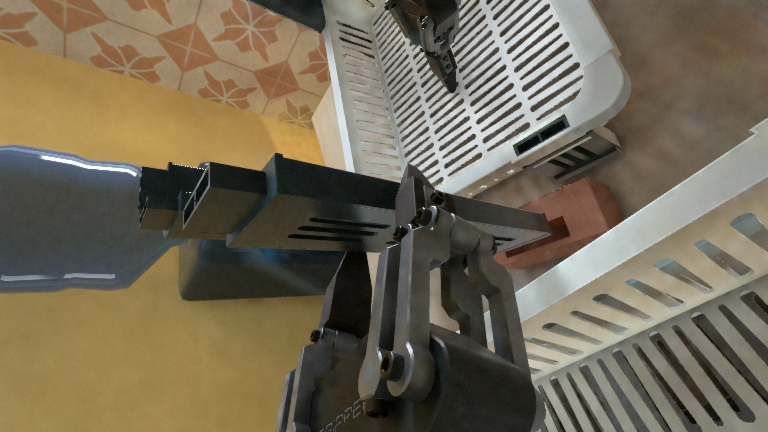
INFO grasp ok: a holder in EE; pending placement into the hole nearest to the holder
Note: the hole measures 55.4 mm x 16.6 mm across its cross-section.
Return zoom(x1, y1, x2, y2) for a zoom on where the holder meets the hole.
zoom(340, 120, 650, 430)
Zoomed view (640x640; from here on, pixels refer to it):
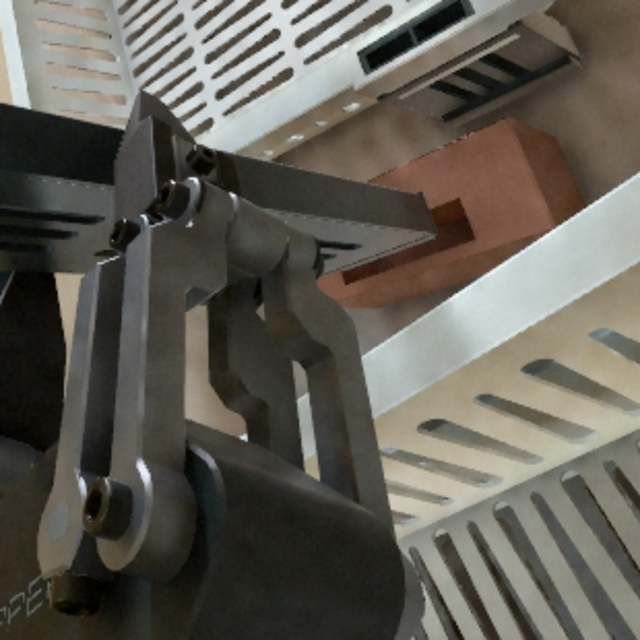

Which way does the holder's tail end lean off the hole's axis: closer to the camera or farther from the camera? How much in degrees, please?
1 degree closer

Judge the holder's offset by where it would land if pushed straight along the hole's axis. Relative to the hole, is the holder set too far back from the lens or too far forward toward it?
Too far forward toward the lens, 2.9 mm.

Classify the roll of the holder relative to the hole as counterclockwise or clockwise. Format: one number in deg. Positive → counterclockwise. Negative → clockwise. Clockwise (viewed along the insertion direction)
0

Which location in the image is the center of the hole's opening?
(399, 244)

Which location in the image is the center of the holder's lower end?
(384, 243)

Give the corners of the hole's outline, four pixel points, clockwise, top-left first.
(333, 247), (459, 197), (476, 239), (345, 285)

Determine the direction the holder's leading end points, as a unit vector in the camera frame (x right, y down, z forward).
[0.77, 0.10, 0.63]

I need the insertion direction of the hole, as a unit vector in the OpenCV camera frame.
[0.77, 0.11, 0.62]

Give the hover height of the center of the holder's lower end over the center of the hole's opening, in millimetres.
16.6

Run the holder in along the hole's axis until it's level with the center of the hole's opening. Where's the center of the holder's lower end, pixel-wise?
(406, 246)

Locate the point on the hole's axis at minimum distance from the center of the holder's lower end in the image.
(377, 241)

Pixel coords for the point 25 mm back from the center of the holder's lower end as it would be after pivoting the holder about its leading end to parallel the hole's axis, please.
(347, 239)
